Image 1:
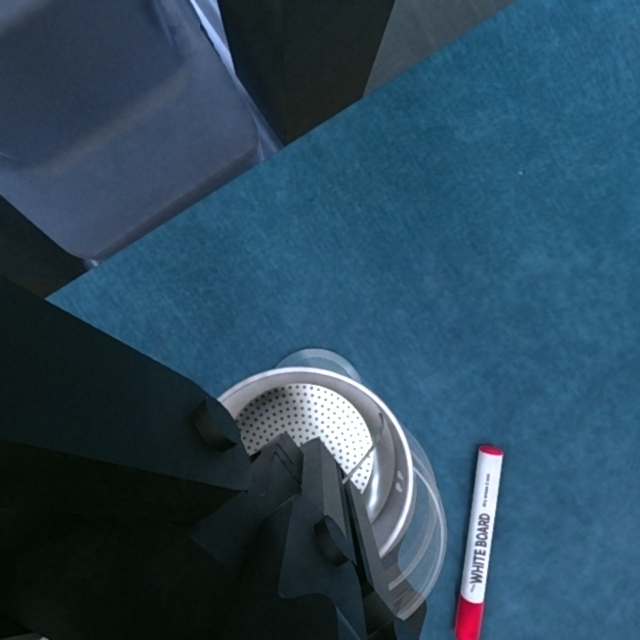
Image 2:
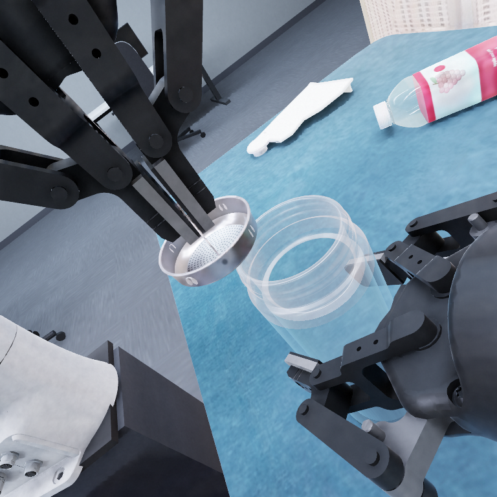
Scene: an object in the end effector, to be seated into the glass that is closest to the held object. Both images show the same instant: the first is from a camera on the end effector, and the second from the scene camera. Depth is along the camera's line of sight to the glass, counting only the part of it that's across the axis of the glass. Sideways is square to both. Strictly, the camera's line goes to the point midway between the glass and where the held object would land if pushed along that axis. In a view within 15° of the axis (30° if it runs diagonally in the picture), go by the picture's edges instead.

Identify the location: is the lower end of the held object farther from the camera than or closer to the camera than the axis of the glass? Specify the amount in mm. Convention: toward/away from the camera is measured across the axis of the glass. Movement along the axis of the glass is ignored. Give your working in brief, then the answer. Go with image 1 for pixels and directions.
Image 1: leading end at (298, 457), glass at (342, 541)
Image 2: leading end at (219, 252), glass at (285, 236)
Let g be the gap along the axis, d the offset away from image 1's camera, and s the offset to the right in image 1
s ≈ -8.4 mm
In image 1 it looks -20.5 mm out along the axis: 0.51 g + 0.86 d + 0.05 s = -20.5
In image 2 it looks 10.9 mm out along the axis: 0.8 g - 0.17 d + 0.58 s = 10.9
Solving: g = 13.1 mm, d = -31.1 mm
So: 31.1 mm closer
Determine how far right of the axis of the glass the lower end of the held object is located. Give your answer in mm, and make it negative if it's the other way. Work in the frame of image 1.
-8.4
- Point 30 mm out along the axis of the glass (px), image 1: (358, 618)
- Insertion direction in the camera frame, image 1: [-0.06, -0.05, 1.00]
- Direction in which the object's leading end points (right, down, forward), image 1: [-0.06, -0.06, 1.00]
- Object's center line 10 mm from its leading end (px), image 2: (207, 238)
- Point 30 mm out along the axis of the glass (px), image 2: (257, 191)
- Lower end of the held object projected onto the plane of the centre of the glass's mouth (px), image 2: (232, 268)
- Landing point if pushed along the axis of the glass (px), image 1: (297, 440)
